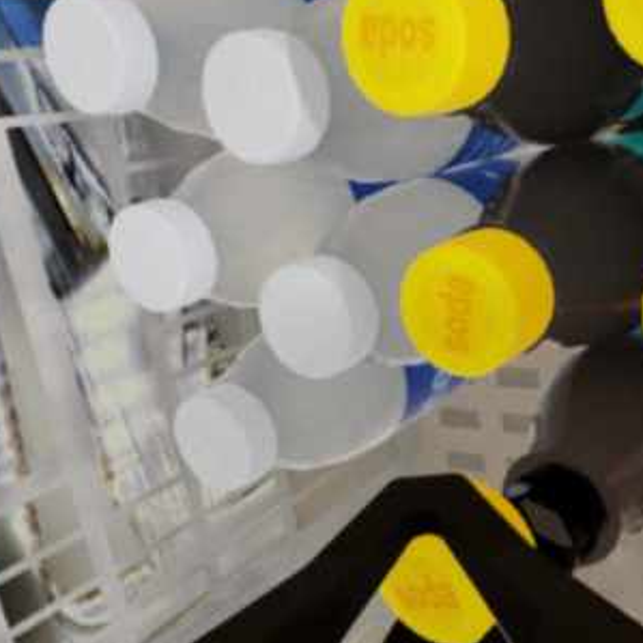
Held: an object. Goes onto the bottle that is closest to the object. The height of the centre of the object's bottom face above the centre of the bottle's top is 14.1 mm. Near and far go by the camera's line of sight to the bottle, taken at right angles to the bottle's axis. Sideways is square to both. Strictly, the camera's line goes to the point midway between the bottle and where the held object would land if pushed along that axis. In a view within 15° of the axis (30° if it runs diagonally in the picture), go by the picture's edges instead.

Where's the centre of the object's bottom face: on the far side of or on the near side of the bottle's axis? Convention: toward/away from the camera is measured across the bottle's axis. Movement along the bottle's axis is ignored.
near side
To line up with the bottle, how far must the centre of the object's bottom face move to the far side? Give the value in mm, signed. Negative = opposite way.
3.2
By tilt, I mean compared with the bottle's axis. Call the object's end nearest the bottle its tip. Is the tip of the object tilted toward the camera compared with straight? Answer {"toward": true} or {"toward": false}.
{"toward": true}
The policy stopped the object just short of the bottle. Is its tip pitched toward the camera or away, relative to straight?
Its tip is pitched toward the camera.
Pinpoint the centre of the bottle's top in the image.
(532, 540)
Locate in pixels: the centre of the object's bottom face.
(478, 535)
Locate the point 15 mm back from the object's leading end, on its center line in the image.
(435, 579)
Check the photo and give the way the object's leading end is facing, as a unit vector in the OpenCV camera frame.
[0.55, -0.44, 0.71]
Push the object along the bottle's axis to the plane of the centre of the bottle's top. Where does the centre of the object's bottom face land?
(510, 503)
